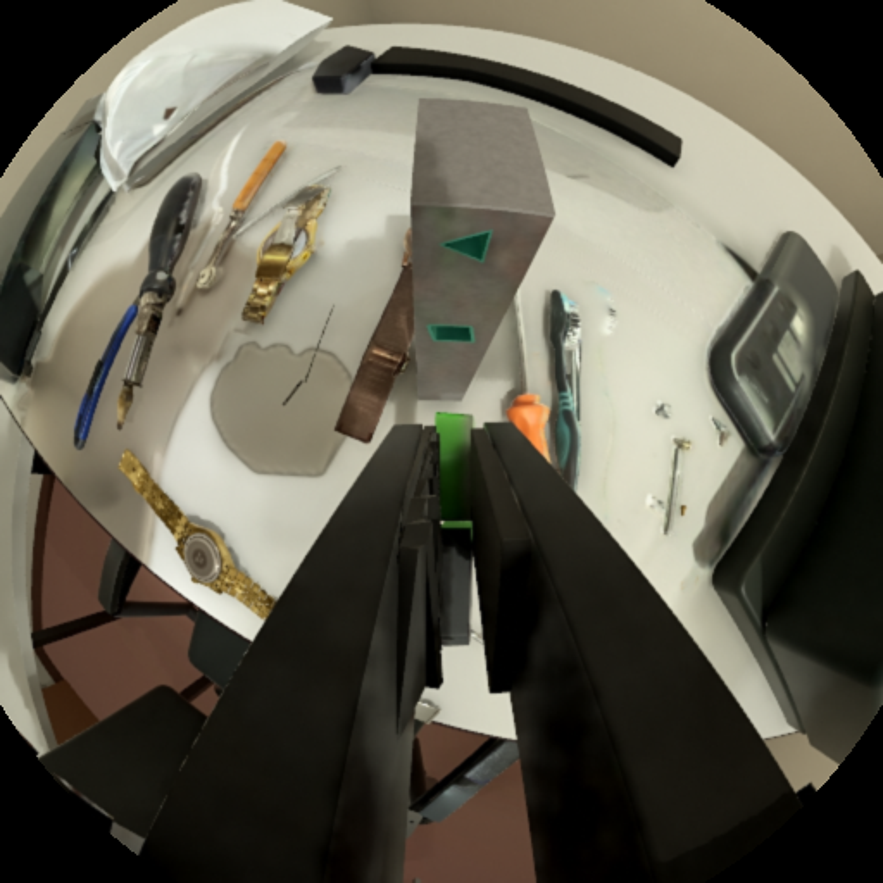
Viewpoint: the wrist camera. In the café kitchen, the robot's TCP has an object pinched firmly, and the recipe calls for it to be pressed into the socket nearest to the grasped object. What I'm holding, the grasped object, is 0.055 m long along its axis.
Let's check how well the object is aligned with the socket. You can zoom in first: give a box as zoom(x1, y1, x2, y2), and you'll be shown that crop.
zoom(260, 230, 620, 590)
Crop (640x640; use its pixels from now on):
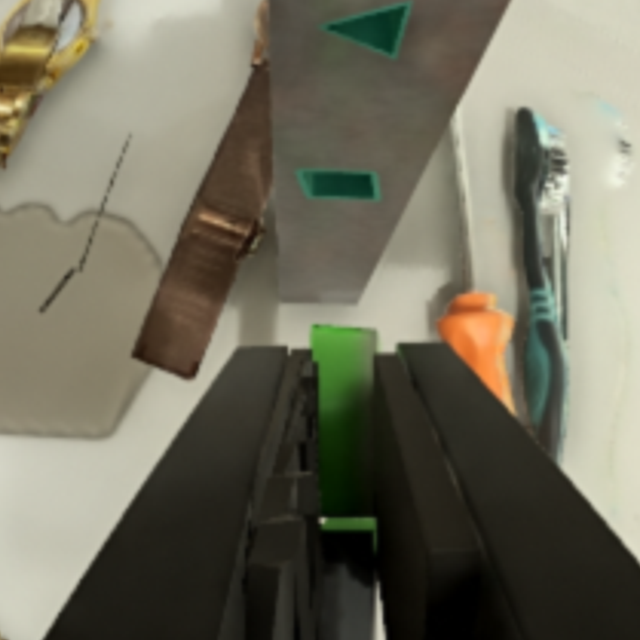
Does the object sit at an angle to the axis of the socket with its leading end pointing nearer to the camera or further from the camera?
further
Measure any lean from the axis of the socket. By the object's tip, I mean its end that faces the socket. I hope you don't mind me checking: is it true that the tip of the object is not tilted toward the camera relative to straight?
Yes
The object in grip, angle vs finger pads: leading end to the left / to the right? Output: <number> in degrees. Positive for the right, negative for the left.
2
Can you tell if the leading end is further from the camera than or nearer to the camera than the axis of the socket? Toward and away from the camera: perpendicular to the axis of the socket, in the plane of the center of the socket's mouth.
nearer
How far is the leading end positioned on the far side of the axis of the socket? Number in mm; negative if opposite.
-6.9
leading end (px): (347, 329)
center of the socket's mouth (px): (340, 185)
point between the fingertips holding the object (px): (344, 454)
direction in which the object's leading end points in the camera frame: [0.01, -0.98, 0.22]
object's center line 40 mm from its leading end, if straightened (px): (347, 621)
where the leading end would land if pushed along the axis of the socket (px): (346, 166)
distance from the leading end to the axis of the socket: 7.0 mm
